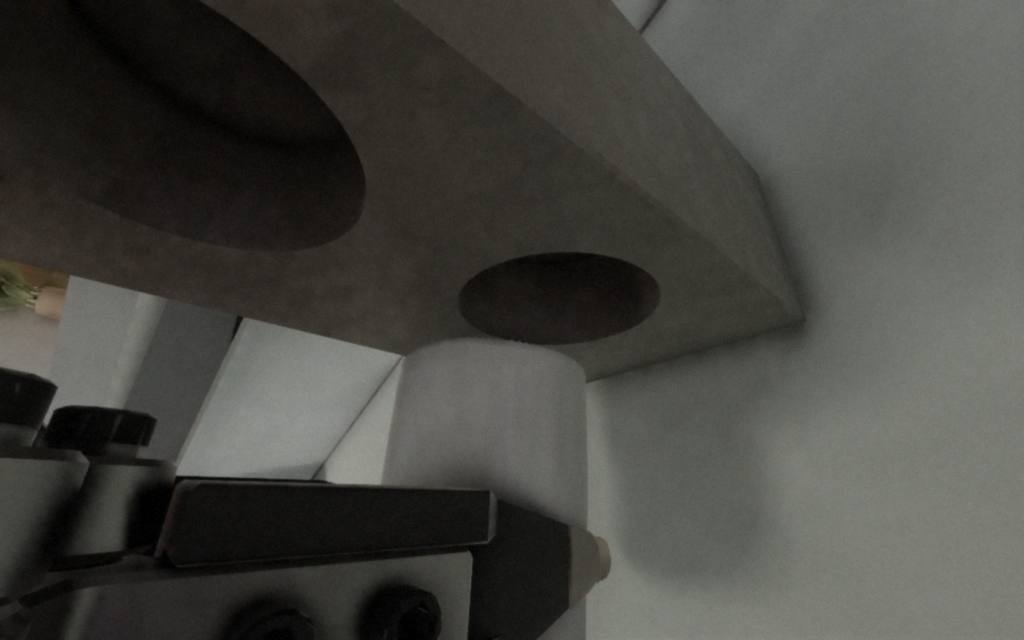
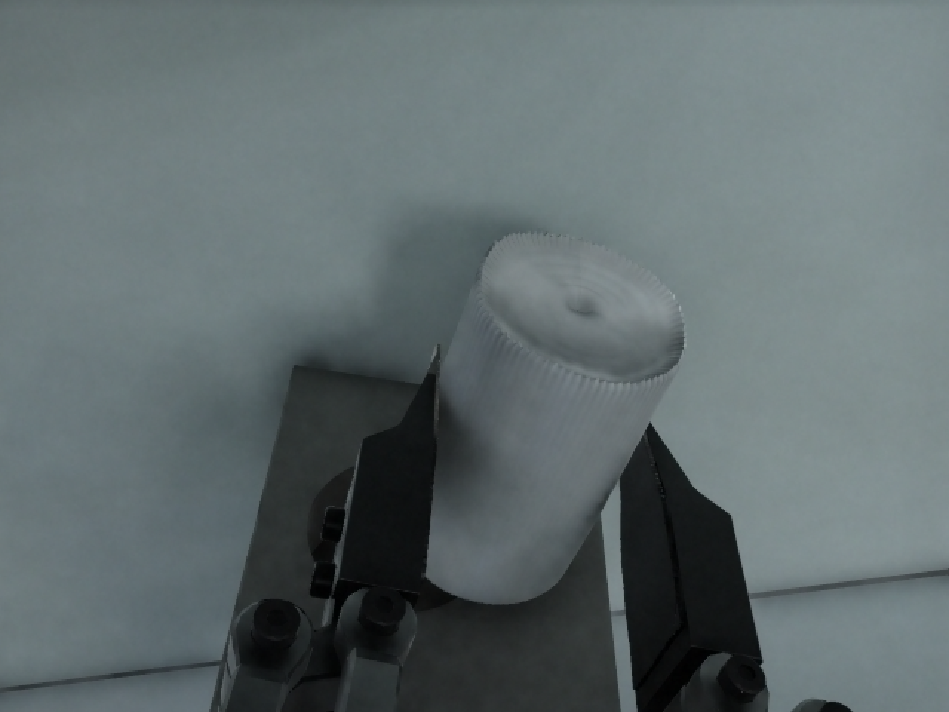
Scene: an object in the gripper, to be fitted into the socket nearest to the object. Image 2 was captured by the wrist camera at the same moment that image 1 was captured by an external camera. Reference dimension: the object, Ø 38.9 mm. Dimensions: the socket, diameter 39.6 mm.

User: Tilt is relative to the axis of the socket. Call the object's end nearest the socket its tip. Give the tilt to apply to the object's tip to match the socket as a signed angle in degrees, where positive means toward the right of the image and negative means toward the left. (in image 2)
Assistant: +4°
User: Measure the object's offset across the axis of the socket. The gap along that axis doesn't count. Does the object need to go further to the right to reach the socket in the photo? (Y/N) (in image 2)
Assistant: N
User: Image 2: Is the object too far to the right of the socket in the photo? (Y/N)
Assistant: Y
